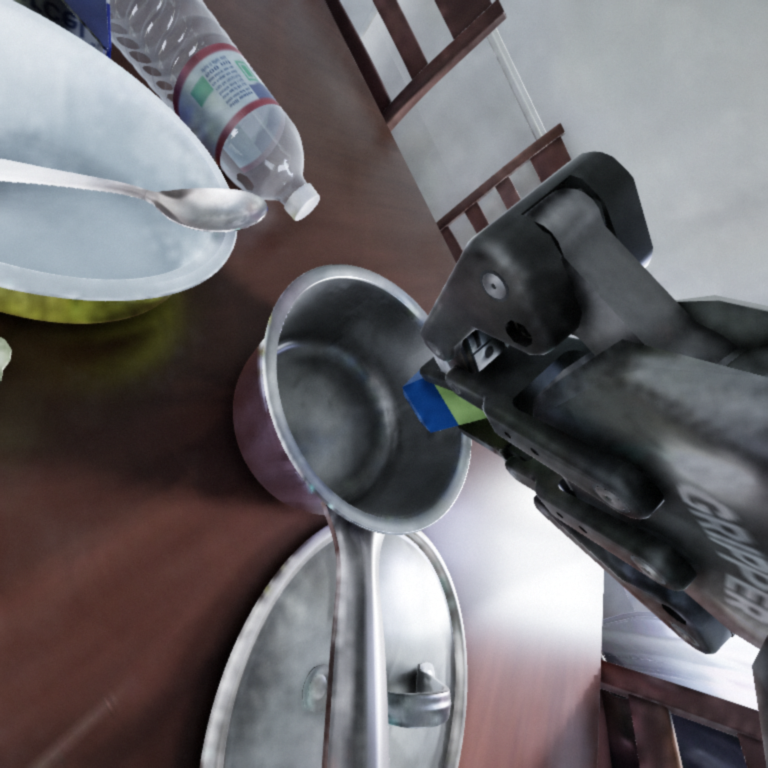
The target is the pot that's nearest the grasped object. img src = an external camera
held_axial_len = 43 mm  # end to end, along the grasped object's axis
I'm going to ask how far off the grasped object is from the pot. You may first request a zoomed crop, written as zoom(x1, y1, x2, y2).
zoom(110, 210, 550, 650)
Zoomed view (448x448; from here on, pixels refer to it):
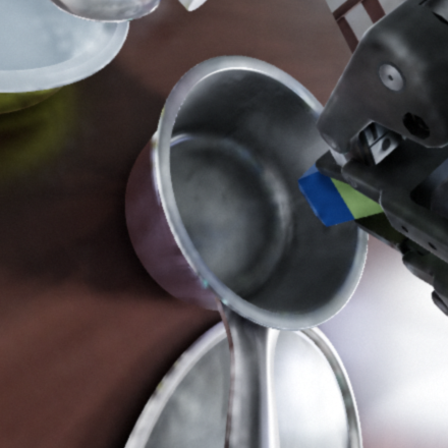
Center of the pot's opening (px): [288, 179]
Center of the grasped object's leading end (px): [317, 192]
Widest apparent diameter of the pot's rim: 258 px
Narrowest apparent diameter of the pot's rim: 173 px
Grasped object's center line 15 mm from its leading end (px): [337, 185]
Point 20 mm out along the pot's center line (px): [314, 167]
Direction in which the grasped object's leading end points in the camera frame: [-0.69, 0.32, 0.65]
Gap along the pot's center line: 2 mm
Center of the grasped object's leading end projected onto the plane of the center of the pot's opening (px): [314, 193]

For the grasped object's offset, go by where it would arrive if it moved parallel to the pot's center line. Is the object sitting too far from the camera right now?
Yes

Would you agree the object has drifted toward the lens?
No

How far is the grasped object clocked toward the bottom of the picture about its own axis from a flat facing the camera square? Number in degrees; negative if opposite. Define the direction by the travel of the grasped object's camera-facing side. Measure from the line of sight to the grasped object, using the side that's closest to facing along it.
18

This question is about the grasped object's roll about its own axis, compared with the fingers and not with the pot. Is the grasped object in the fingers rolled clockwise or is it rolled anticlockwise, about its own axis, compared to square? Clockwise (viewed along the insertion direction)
Clockwise
